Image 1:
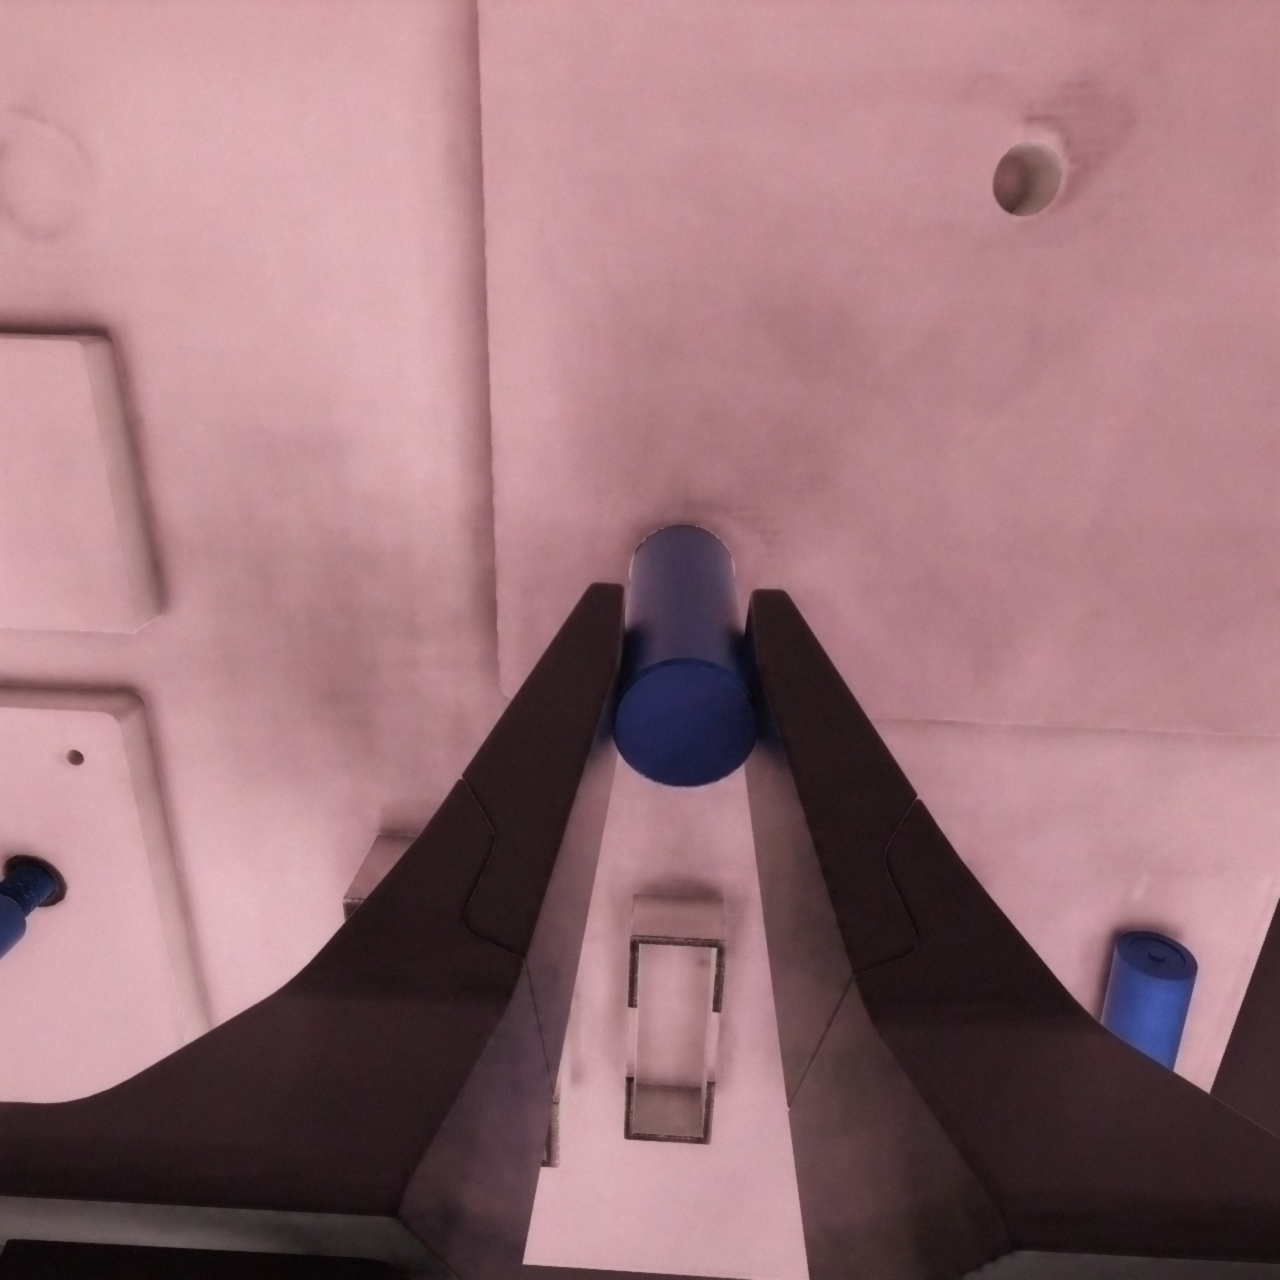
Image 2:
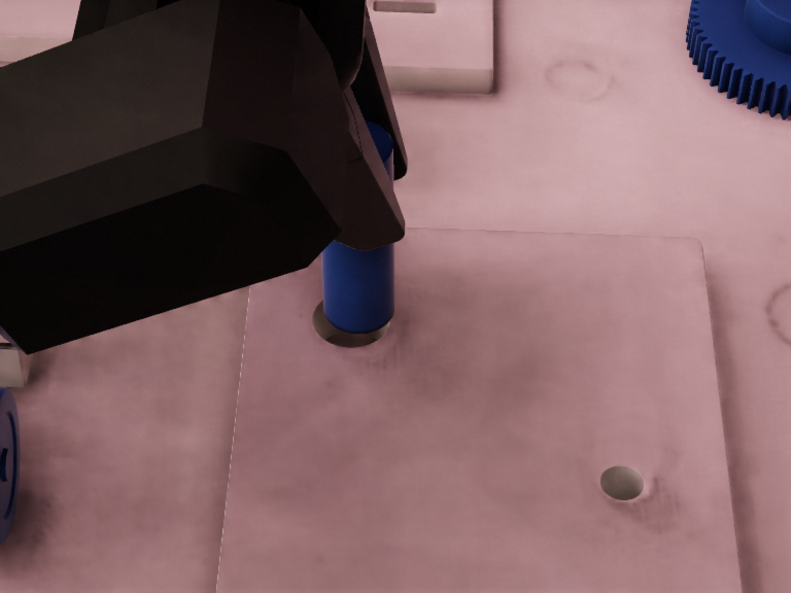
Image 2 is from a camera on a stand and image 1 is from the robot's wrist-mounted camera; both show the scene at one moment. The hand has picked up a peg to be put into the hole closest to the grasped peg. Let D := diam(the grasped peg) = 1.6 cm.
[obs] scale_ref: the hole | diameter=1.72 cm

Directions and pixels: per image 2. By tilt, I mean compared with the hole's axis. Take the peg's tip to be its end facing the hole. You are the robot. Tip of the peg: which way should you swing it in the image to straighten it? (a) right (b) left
b
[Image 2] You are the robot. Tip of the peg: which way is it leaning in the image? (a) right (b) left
a
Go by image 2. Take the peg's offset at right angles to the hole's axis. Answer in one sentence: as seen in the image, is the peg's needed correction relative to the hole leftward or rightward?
Its needed correction is leftward.
